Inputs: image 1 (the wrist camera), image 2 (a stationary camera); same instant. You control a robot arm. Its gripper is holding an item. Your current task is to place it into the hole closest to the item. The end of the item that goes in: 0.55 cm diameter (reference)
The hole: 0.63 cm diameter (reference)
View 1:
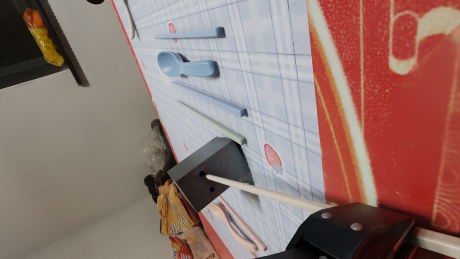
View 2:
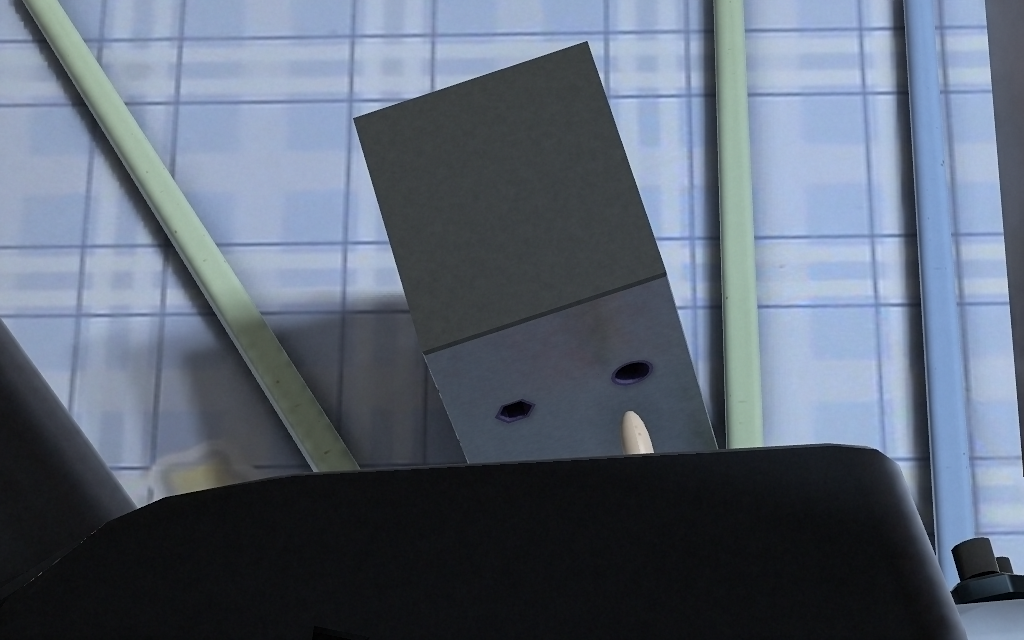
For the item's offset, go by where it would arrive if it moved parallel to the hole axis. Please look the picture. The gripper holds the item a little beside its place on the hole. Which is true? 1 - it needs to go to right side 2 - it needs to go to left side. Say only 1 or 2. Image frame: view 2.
1
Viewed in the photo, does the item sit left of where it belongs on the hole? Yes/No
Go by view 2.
Yes
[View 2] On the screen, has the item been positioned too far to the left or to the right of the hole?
It has been positioned too far to the left.
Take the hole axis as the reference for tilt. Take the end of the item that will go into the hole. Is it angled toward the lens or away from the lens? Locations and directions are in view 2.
Toward the lens
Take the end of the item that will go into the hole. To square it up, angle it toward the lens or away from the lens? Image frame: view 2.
Away from the lens
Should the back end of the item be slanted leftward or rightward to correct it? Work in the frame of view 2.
It should be slanted rightward.
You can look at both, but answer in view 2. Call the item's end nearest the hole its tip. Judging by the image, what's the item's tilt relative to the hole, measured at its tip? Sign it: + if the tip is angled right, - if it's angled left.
4°
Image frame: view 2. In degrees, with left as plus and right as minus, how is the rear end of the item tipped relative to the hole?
+4°
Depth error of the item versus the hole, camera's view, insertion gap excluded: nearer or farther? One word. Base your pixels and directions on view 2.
farther
